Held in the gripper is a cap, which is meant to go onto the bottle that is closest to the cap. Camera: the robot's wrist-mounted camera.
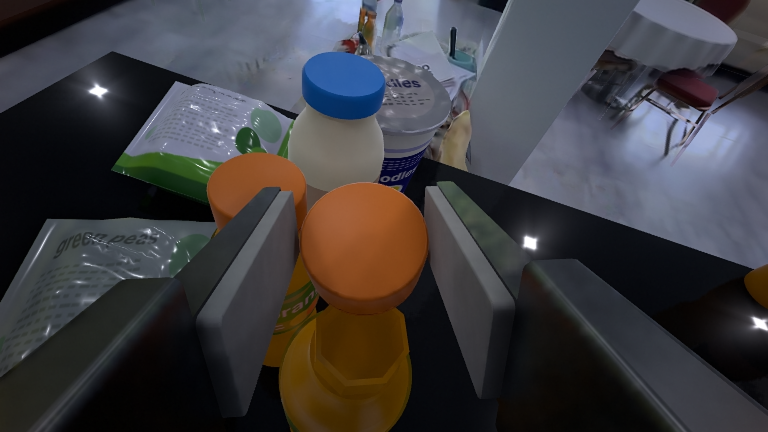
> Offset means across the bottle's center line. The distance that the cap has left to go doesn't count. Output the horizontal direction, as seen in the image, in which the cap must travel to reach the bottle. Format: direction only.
right

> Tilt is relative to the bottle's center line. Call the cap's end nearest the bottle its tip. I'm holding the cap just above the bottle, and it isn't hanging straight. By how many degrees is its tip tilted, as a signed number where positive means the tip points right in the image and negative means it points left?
5°

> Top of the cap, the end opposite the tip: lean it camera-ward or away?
Away

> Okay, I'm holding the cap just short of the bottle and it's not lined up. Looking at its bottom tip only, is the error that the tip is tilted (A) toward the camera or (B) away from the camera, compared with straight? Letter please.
B

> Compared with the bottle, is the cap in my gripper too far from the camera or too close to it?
It's too far from the camera.

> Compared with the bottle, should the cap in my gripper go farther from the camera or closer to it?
It should go closer to the camera.

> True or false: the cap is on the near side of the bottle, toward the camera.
False
